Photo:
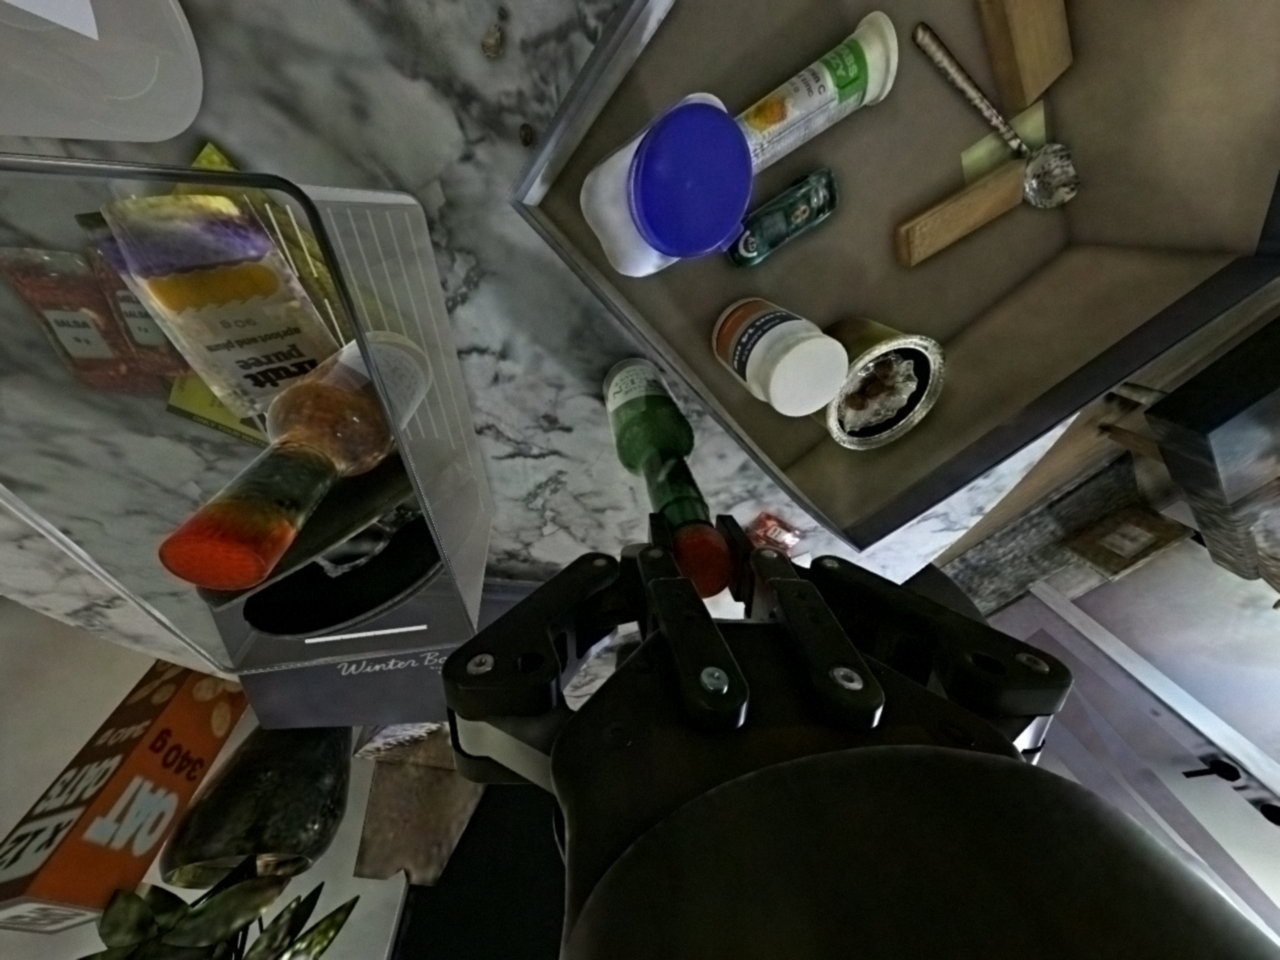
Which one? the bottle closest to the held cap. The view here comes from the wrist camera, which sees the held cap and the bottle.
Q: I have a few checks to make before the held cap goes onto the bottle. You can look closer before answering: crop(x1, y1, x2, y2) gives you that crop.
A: crop(640, 500, 750, 610)
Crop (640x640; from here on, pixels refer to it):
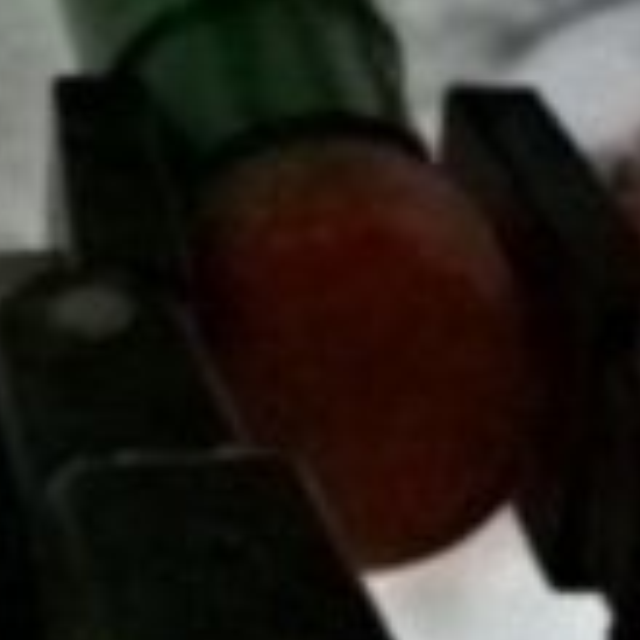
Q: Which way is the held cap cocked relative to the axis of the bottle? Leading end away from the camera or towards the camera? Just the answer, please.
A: Away
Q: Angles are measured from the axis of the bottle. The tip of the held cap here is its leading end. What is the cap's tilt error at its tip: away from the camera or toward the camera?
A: The tip is off by 19° away from the camera.
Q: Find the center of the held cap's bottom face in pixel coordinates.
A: (321, 301)
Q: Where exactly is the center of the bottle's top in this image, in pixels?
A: (296, 225)
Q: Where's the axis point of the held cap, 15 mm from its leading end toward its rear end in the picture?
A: (363, 413)
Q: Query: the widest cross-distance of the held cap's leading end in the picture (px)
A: 359 px
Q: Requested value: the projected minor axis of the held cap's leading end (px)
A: 316 px
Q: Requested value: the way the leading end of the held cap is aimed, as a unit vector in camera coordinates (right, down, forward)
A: [-0.04, -0.30, 0.95]
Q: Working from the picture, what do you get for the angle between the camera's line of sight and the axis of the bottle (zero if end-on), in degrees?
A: 48 degrees
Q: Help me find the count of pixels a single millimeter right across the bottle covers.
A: 13.4
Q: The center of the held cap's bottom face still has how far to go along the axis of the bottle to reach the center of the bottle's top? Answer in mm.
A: 7.6 mm
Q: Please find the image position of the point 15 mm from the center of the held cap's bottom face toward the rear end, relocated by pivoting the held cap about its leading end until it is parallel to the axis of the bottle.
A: (384, 467)
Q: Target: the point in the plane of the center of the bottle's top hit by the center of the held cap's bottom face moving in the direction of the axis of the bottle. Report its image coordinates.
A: (293, 226)
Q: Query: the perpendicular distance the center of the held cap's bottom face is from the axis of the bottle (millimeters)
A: 0.3 mm
